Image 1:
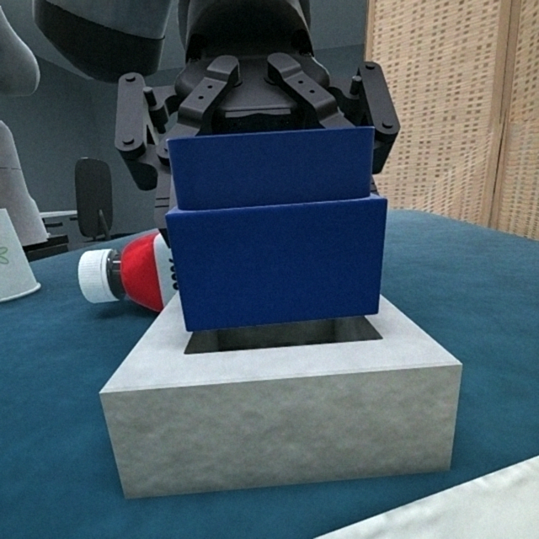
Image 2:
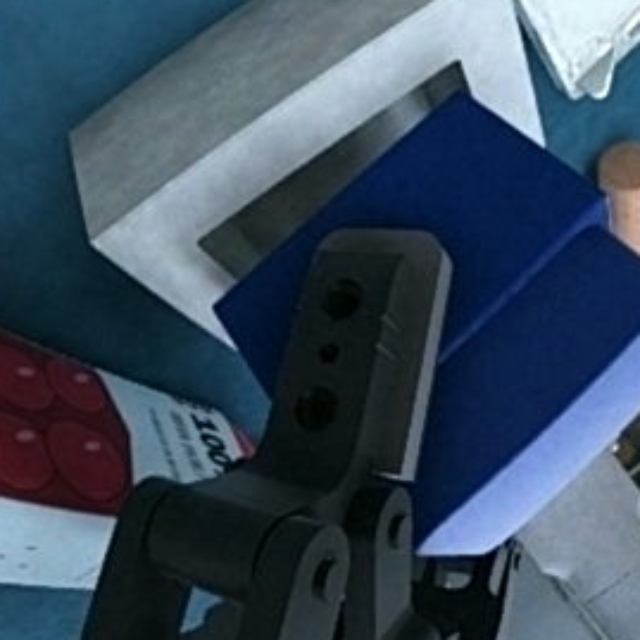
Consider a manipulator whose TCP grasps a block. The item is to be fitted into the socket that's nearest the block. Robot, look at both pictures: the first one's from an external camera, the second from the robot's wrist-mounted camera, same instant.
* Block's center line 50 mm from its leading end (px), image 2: (547, 424)
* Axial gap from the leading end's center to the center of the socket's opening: 10 mm
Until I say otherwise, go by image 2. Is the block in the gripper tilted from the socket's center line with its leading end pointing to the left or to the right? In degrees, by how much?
Left, 7°
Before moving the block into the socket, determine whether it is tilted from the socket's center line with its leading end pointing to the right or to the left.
Left
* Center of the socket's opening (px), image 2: (381, 230)
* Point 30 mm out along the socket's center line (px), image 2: (450, 322)
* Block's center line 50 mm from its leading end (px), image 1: (267, 158)
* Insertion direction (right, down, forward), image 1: [0.06, 0.96, 0.26]
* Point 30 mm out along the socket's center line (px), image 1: (273, 238)
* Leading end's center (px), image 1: (274, 283)
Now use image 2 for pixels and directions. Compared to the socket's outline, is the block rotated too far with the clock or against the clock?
against
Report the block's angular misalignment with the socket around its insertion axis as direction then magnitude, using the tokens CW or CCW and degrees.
CCW 2
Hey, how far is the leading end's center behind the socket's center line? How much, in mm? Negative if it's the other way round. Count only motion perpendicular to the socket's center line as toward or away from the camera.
0
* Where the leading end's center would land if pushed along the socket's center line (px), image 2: (372, 238)
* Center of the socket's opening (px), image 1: (277, 308)
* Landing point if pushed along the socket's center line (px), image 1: (276, 305)
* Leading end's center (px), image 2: (393, 267)
